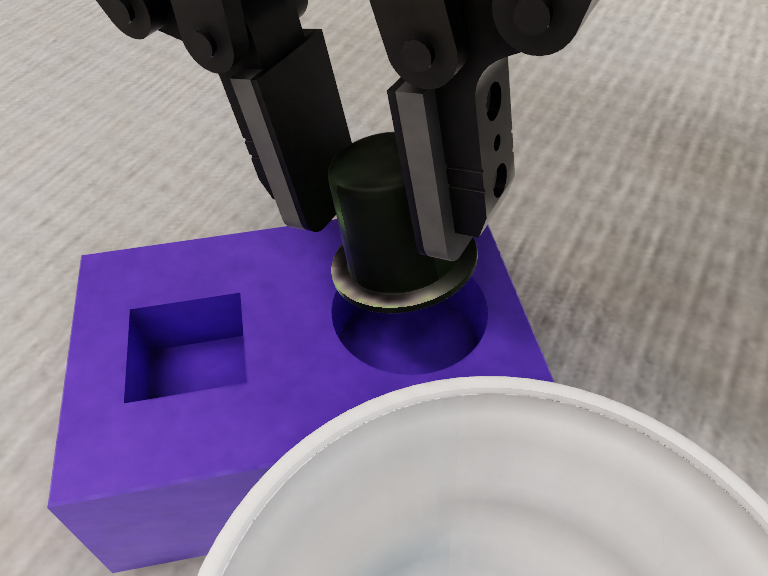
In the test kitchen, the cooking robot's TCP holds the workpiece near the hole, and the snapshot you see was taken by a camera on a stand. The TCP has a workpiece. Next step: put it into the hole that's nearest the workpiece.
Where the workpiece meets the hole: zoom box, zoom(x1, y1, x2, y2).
zoom(180, 50, 570, 440)
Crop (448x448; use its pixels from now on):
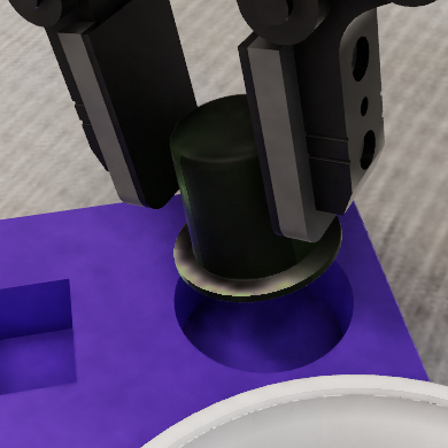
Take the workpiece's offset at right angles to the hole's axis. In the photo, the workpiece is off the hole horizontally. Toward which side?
The left side
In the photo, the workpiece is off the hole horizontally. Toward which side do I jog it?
The right side
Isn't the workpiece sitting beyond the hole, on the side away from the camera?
Yes
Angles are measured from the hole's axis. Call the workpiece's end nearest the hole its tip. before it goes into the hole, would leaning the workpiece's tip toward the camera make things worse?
yes
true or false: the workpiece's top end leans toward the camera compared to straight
false
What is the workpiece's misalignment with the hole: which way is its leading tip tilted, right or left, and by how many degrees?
Right, 10.3 degrees
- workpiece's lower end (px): [257, 244]
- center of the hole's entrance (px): [263, 297]
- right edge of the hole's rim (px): [353, 299]
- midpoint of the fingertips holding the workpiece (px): [232, 165]
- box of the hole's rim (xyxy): [173, 231, 353, 373]
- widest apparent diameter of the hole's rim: 180 px
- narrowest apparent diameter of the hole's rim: 141 px
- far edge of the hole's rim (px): [264, 231]
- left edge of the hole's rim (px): [174, 294]
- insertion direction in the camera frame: [0.01, 0.65, 0.76]
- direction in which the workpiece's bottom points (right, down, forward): [0.18, 0.73, 0.66]
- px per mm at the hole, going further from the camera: 3.8
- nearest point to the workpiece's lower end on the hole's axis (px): [264, 271]
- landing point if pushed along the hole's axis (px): [257, 270]
